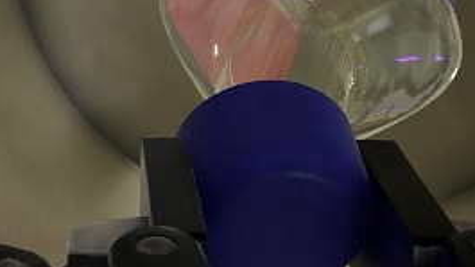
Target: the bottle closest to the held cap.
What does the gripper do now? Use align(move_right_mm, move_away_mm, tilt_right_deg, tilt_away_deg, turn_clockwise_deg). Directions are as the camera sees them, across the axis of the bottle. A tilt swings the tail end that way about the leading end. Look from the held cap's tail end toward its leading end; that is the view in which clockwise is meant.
align(-0.2, 0.2, -20, -9, 0)
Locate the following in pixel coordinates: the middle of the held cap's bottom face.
(261, 153)
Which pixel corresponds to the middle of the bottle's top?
(279, 99)
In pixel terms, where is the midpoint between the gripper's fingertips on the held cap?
(263, 190)
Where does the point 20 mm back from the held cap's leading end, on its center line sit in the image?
(281, 235)
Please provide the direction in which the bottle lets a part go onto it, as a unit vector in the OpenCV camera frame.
[0.28, -0.31, 0.91]
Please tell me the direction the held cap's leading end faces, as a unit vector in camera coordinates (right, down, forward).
[-0.02, -0.53, 0.85]
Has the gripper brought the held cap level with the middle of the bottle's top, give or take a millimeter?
no
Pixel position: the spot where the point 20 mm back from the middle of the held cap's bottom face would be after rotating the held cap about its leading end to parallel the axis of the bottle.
(243, 208)
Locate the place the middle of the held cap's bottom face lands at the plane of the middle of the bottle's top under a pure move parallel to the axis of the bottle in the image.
(280, 99)
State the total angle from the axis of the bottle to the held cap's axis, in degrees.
22°
